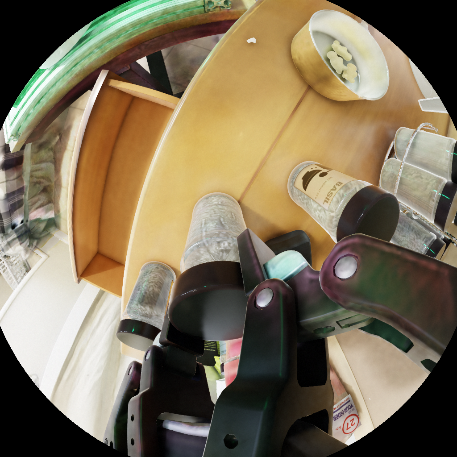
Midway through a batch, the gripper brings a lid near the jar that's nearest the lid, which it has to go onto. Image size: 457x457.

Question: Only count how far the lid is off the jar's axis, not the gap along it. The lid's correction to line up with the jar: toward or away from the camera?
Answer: Away
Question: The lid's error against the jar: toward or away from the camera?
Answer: Toward
